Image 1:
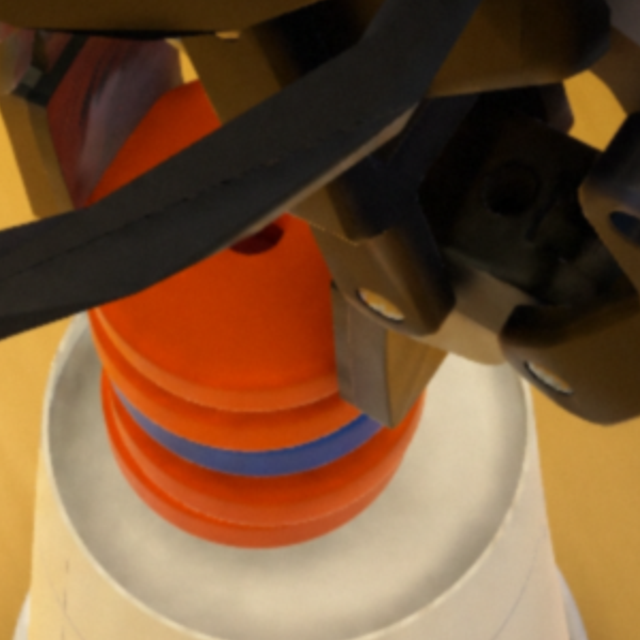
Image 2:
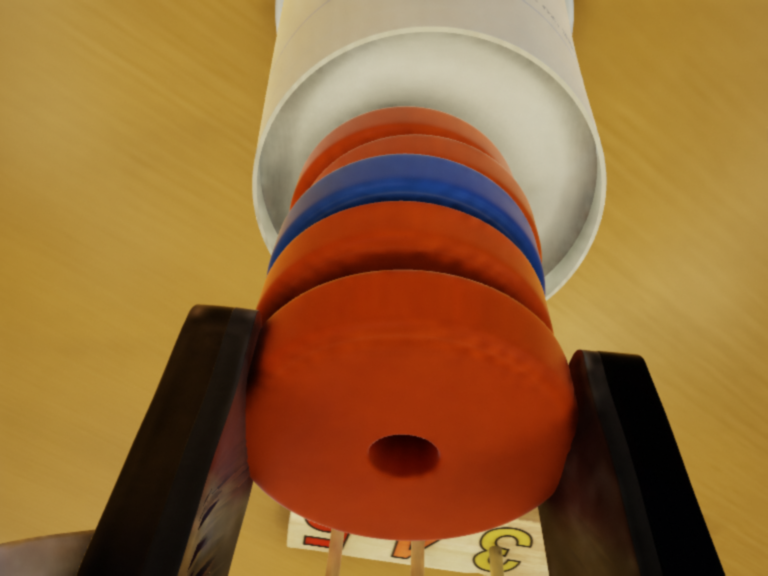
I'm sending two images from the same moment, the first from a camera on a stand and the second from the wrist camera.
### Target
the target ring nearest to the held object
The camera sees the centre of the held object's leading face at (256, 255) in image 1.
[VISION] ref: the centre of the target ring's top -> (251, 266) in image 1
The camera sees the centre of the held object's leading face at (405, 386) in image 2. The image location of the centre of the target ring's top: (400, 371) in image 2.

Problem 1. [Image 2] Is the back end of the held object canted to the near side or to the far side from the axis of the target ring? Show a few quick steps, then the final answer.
If it were straight, the held object would be seen about 45° from end-on
It's seen about 49° from end-on
Its back end leans 49 - 45 = 4° to the far side, so its leading end points to the near side
=> far side

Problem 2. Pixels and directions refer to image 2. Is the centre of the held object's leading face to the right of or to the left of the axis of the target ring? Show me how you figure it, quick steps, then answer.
Leading end at (405, 386), target ring at (400, 371)
Gap along the axis ≈ 2.8 mm
Pushed straight on, it lands at (405, 370)
Its miss has a component of 5.1 px right
Scale that way ≈ 8.24 px/mm
Offset = 5.1 / 8.24 = 0.6 mm
=> right

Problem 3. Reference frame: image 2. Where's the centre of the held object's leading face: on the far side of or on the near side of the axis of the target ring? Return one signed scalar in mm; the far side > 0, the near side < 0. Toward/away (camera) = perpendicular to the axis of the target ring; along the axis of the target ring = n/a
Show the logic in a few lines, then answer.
Image 2: leading end at (405, 386), target ring at (400, 371)
Image 1: leading end at (256, 255), target ring at (251, 266)
Let g be the gap along the axis, d the offset away from image 2's camera, and s the offset to the right in image 2
s ≈ 0.6 mm
In image 2 it looks 1.8 mm out along the axis: 0.69 g + 0.72 d = 1.8
In image 1 it looks 1.1 mm out along the axis: 0.43 g - 0.78 d - 0.46 s = 1.1
Solving: g = 2.8 mm, d = -0.2 mm
=> -0.2

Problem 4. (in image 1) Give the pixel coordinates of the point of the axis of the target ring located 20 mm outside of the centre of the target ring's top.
(245, 184)

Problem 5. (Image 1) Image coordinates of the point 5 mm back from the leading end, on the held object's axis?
(253, 238)

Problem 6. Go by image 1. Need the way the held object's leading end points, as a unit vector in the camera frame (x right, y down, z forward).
[0.13, 0.36, 0.92]

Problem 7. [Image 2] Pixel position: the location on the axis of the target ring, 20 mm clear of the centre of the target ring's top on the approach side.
(395, 514)

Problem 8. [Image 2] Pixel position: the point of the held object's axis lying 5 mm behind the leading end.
(404, 421)

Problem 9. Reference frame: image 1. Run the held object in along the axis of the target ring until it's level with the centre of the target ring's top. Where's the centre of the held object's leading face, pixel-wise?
(257, 266)
